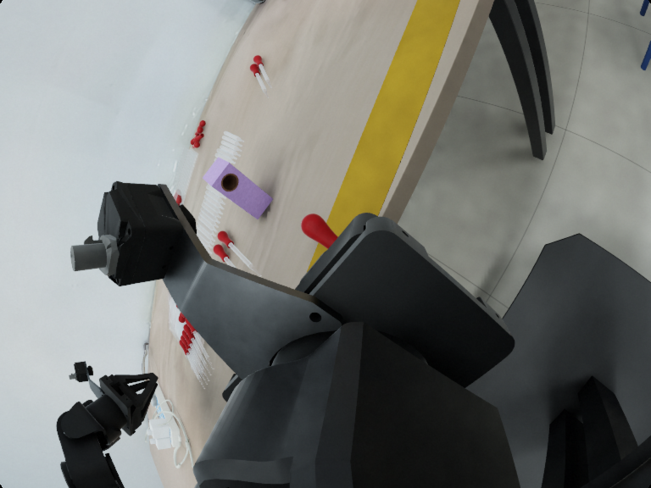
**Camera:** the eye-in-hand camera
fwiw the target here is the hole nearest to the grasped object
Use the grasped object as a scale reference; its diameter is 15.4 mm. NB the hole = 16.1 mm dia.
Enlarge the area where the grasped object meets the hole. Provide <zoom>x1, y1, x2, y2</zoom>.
<zoom>200, 90, 390, 280</zoom>
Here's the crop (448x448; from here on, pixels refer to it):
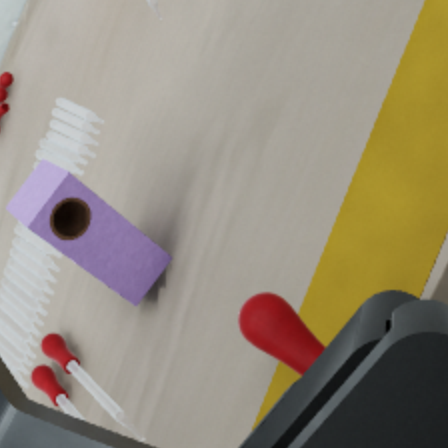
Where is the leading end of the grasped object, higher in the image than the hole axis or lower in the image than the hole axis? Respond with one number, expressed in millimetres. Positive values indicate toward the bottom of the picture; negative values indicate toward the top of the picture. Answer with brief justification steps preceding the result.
Leading end at (245, 302), hole at (70, 218)
Gap along the axis ≈ 128.0 mm
Pushed straight in, it lands at (82, 202)
Its miss has a component of 13.4 px toward the top of the picture
Scale that way ≈ 2.19 px/mm
Offset = 13.4 / 2.19 = 6.1 mm
So: -6.1
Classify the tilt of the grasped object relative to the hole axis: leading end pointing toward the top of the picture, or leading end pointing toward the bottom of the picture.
Up
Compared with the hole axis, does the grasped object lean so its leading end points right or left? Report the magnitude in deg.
Left, 20°
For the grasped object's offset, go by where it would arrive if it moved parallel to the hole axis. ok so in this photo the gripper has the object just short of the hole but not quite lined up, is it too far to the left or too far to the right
too far to the right
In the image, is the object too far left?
No
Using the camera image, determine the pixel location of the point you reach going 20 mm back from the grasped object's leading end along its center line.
(299, 349)
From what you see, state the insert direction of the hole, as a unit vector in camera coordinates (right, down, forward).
[-0.61, -0.41, 0.68]
